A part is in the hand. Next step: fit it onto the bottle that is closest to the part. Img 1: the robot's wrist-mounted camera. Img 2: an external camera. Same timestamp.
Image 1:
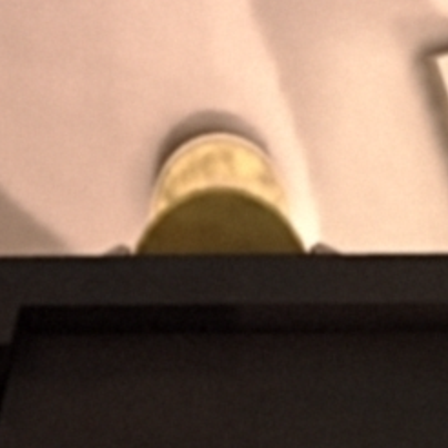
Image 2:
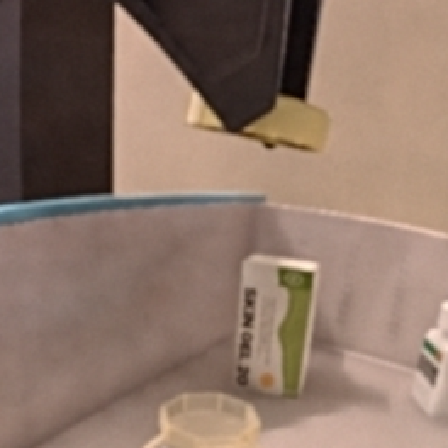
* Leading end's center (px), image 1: [219, 285]
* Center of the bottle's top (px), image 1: [222, 232]
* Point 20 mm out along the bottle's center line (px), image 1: [224, 248]
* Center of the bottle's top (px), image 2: [209, 414]
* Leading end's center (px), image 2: [255, 137]
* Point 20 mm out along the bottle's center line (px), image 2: [214, 353]
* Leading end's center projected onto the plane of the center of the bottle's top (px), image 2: [234, 415]
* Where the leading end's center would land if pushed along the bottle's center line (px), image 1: [213, 206]
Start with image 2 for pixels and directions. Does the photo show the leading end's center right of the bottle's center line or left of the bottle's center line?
Right
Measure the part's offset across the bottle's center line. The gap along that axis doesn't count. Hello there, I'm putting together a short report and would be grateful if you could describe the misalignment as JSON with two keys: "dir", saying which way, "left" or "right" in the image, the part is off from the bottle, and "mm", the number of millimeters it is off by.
{"dir": "right", "mm": 8}
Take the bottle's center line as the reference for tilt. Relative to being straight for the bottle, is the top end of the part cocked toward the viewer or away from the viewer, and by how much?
Toward the viewer, 2°
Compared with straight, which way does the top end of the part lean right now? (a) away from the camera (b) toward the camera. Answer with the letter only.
b
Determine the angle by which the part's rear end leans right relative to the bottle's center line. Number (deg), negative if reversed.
+8
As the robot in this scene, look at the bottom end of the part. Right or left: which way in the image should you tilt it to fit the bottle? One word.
right
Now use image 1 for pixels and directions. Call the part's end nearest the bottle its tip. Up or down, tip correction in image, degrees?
Up 8°
